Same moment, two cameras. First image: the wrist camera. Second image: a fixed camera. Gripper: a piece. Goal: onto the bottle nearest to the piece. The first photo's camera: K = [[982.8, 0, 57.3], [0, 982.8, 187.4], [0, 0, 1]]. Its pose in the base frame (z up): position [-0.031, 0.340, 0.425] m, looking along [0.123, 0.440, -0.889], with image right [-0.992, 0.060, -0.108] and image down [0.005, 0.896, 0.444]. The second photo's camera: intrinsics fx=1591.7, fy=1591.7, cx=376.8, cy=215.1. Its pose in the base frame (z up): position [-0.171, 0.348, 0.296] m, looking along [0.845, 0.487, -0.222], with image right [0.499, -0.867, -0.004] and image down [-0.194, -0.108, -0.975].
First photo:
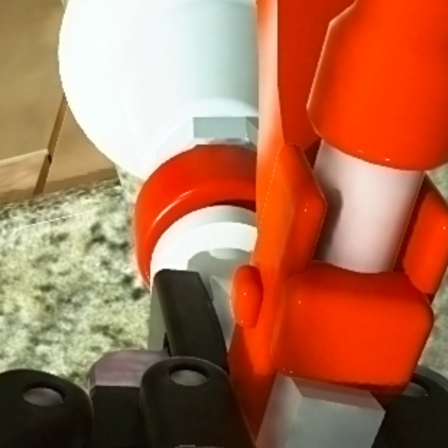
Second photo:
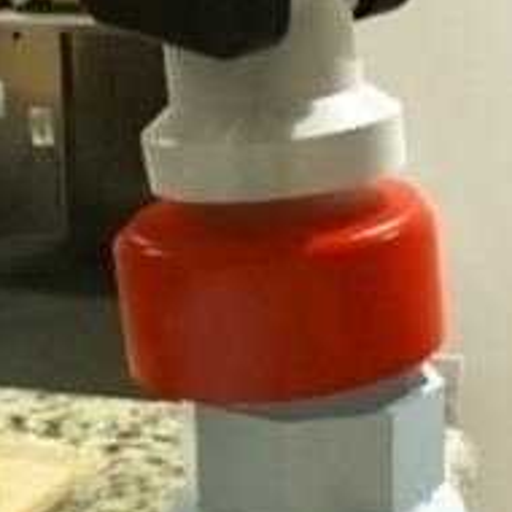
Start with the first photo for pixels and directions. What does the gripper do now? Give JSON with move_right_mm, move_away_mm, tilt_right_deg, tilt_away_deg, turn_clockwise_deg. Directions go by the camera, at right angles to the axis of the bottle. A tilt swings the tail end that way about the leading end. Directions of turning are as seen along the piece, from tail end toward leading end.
{"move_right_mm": 1.2, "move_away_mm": -3.2, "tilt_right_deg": -4, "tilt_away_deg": -4, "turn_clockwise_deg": 0}
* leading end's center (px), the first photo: (214, 215)
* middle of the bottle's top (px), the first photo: (219, 195)
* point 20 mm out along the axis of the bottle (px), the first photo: (223, 243)
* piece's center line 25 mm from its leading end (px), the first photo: (229, 288)
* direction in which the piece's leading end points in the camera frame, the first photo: [0.03, -0.50, 0.86]
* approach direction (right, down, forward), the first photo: [0.11, -0.44, 0.89]
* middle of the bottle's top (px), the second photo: (311, 376)
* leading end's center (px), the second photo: (288, 345)
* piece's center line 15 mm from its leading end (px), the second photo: (272, 206)
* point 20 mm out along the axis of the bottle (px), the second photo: (308, 186)
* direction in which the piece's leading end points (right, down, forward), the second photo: [0.10, 0.96, 0.25]
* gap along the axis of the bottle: 2.6 mm
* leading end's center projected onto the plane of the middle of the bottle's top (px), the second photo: (289, 369)
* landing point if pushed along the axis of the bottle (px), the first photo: (214, 209)
